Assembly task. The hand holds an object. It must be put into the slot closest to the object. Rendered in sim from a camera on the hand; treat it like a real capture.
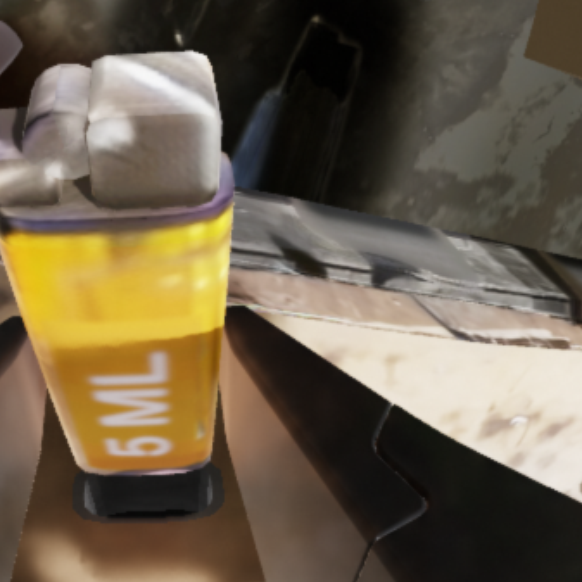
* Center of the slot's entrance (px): [147, 491]
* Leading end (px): [143, 449]
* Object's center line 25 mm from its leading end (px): [135, 390]
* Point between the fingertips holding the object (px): [140, 330]
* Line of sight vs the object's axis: 23°
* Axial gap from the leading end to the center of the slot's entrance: 19 mm
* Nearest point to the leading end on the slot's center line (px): [142, 449]
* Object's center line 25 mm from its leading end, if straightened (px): [134, 373]
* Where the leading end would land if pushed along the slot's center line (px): [148, 491]
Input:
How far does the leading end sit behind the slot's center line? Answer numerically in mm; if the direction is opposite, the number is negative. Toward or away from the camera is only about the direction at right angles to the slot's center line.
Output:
0
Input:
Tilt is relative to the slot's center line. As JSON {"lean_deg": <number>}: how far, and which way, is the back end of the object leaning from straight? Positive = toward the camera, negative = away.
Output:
{"lean_deg": 7}
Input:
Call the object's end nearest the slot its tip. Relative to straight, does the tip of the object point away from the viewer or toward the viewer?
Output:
away
